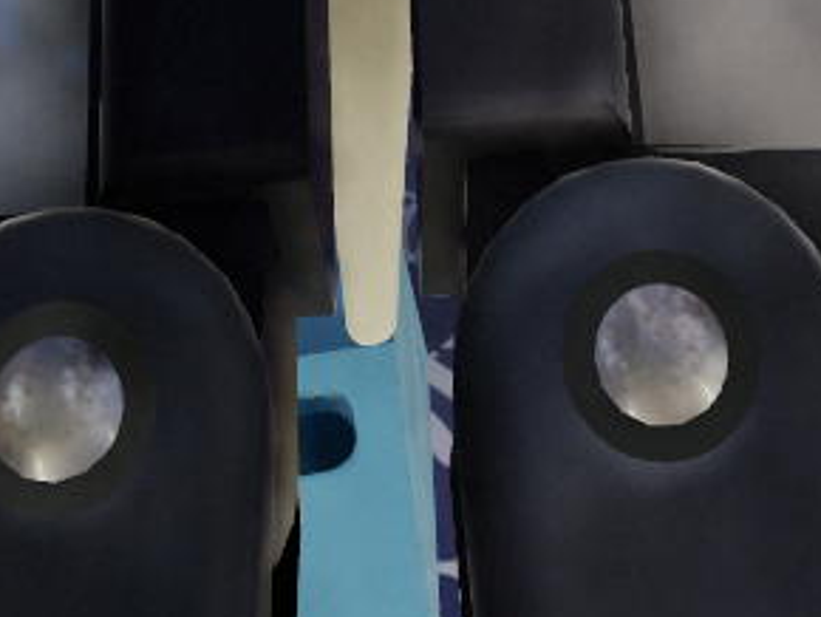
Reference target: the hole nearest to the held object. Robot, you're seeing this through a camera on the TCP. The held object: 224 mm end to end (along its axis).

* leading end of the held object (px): (371, 327)
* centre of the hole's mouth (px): (310, 431)
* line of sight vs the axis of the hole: 9°
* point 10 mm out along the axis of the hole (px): (306, 414)
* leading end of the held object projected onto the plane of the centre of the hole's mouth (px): (374, 381)

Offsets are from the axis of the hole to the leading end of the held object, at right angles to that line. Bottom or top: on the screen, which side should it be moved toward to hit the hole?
bottom

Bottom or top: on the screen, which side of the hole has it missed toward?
top

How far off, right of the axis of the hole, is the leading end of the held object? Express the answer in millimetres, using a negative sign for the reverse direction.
6

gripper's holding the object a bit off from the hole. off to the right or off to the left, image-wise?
to the right

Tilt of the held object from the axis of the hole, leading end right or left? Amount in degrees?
0°

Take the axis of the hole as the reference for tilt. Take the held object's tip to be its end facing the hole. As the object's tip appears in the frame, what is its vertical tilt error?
Tip tilted down
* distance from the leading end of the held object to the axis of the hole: 8 mm
